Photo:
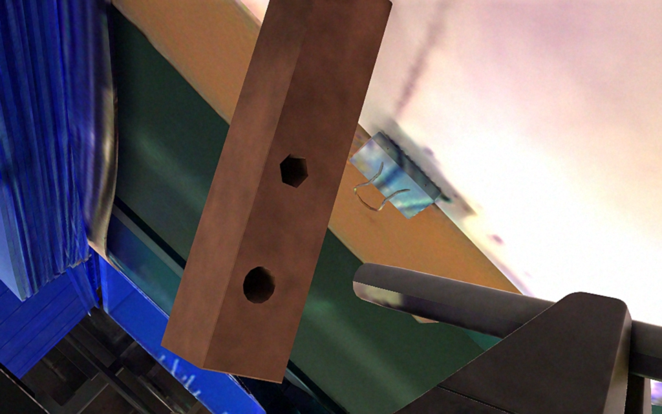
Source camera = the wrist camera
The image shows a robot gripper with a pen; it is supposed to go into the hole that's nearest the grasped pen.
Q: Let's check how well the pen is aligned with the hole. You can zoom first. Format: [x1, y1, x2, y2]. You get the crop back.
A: [170, 40, 520, 390]
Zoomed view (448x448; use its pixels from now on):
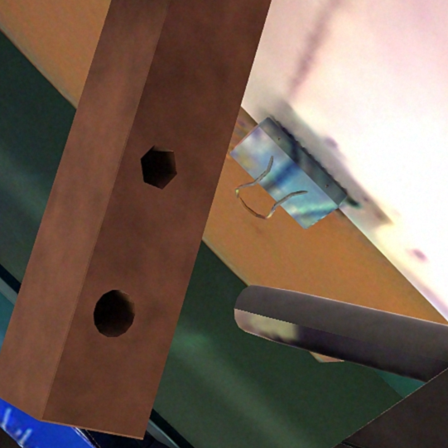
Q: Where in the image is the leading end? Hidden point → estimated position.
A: (247, 307)
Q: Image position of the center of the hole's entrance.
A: (114, 313)
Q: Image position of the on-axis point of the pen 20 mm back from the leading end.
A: (321, 325)
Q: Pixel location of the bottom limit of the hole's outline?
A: (107, 337)
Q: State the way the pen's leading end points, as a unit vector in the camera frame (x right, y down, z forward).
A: [-0.64, -0.08, 0.76]
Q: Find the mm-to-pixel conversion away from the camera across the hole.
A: 3.6
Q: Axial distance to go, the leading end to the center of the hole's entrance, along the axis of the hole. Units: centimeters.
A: 4.3 cm
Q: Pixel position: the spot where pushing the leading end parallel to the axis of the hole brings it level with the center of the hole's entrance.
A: (133, 278)
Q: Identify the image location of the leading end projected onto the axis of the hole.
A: (227, 349)
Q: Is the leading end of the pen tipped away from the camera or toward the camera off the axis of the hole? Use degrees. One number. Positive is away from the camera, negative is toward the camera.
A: -3
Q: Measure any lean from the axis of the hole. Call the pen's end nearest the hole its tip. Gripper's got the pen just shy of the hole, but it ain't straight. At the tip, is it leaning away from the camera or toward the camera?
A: Toward
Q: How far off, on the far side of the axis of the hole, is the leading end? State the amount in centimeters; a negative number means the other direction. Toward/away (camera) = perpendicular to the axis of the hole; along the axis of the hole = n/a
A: 0.2
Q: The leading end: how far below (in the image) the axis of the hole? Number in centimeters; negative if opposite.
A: -0.9
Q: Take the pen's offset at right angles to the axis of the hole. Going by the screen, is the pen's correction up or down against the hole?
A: The correction is down on the screen.
